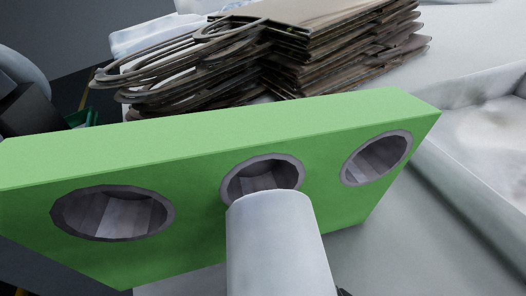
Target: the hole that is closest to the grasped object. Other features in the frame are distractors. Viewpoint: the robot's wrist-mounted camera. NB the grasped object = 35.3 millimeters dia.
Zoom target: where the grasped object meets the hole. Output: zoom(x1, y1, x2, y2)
zoom(150, 46, 400, 296)
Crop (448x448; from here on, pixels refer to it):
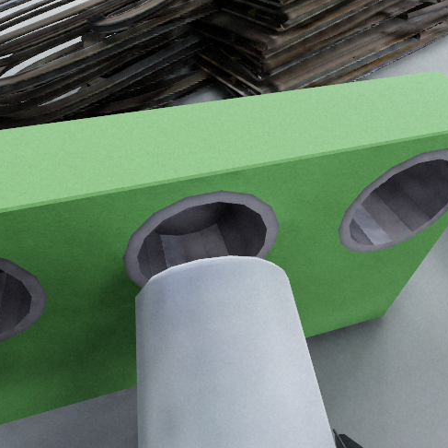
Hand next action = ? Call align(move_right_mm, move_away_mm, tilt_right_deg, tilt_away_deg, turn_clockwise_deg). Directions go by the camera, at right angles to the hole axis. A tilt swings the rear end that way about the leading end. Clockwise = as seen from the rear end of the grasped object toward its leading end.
align(0.9, 4.5, 9, -12, 0)
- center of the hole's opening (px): (204, 250)
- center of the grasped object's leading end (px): (211, 282)
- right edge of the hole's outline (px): (267, 229)
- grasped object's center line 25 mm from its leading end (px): (229, 406)
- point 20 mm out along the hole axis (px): (226, 318)
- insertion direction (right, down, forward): [-0.25, -0.64, 0.72]
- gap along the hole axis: 13 mm
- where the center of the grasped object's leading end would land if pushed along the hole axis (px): (198, 242)
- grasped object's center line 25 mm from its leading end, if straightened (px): (247, 397)
